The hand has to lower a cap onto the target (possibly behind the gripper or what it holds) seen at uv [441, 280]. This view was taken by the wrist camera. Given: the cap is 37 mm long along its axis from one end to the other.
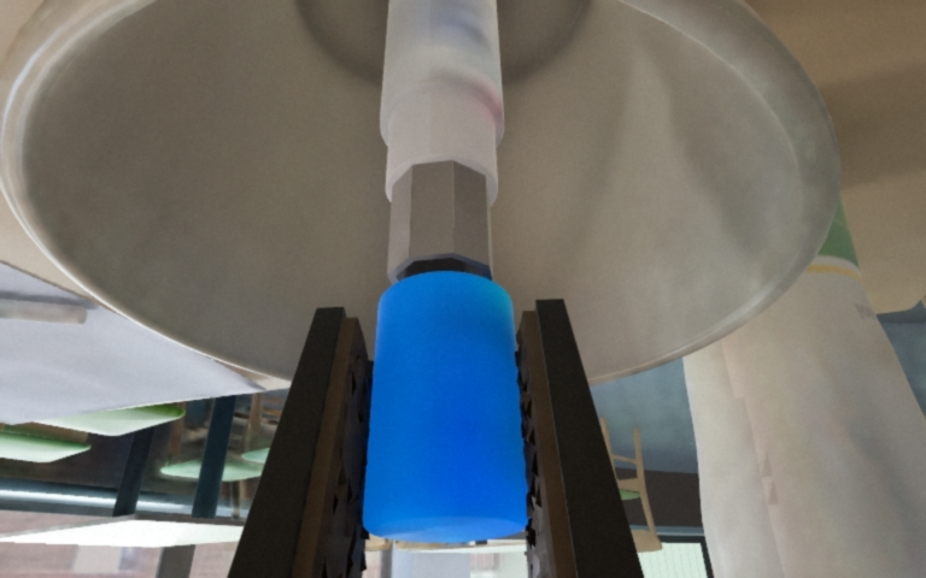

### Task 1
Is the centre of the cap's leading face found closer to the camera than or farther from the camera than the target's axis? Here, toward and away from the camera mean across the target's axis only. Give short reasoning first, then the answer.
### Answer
Leading end at [445, 308], target at [441, 280]
Gap along the axis ≈ 3.0 mm
Pushed straight on, it lands at [445, 293]
Its miss has a component of 13.0 px farther from the camera
Scale that way ≈ 2.63 px/mm
Offset = 13.0 / 2.63 = 4.9 mm
Answer: farther
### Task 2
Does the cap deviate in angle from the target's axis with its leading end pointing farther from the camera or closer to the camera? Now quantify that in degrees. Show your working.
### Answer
Leading end at [445, 308]
30 mm back along its center line: [446, 479]
If it were straight, that would be at [445, 483]
The difference has a component of 2.8 px closer to the camera
At about 1.01 px/mm, that's 2.8 / 1.01 = 2.8 mm
Its back end leans asin(2.8 / 30) = 5° that way, so its leading end points farther from the camera
Answer: 5 degrees farther
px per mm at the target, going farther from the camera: 2.8
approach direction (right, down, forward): [-0.02, -0.88, 0.47]
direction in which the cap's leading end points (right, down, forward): [-0.02, -0.84, 0.55]
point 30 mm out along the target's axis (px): [441, 457]
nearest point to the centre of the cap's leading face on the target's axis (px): [441, 296]
